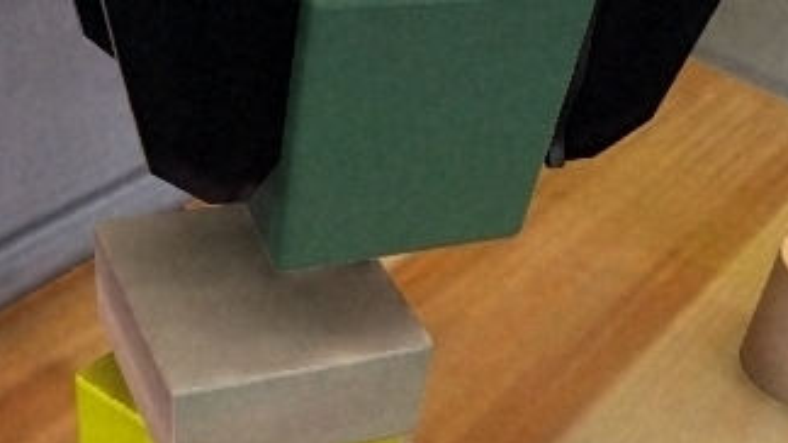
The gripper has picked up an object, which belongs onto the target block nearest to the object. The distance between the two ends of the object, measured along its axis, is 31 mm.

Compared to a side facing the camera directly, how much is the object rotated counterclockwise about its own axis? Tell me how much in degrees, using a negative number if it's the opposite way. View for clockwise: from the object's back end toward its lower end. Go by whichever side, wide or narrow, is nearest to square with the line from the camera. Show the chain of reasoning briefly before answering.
Across its lower end, its midline runs from [225, 174] to [466, 146]
Square to the camera, that would run from [221, 134] to [477, 185]
So it's rolled about 27° counterclockwise
=> 27

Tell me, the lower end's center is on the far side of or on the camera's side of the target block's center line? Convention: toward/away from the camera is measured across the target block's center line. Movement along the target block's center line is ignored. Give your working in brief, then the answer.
Lower end at [351, 160], target block at [261, 279]
Gap along the axis ≈ 14.0 mm
Pushed straight on, it lands at [339, 265]
Its miss has a component of 21.9 px away from the camera
Scale that way ≈ 5.48 px/mm
Offset = 21.9 / 5.48 = 4.0 mm
=> far side

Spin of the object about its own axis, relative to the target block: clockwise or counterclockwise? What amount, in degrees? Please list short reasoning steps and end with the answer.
Across its lower end, its midline runs from [225, 174] to [466, 146]
Matched to the target block, that would run from [226, 175] to [465, 145]
So it's rolled about 1° clockwise
=> clockwise, 1°

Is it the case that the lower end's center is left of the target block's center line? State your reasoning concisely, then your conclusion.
Lower end at [351, 160], target block at [261, 279]
Gap along the axis ≈ 14.0 mm
Pushed straight on, it lands at [339, 265]
Its miss has a component of 76.4 px right
Scale that way ≈ 9.11 px/mm
Offset = 76.4 / 9.11 = 8.4 mm
=> no

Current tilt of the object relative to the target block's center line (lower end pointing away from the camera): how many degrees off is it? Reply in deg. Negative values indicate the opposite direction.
7

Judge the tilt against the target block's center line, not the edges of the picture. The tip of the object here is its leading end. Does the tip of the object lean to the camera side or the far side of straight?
It leans to the far side, by 7°.

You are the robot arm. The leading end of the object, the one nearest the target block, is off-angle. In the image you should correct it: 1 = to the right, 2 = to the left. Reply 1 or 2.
1

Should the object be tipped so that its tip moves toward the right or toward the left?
Its tip should move toward the right.
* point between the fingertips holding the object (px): [372, 113]
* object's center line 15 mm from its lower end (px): [371, 39]
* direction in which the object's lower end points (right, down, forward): [-0.23, 0.61, 0.76]
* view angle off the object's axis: 51°
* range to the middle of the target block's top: 14.3 cm
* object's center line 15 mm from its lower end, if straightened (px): [366, 28]
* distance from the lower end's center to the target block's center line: 9.3 mm
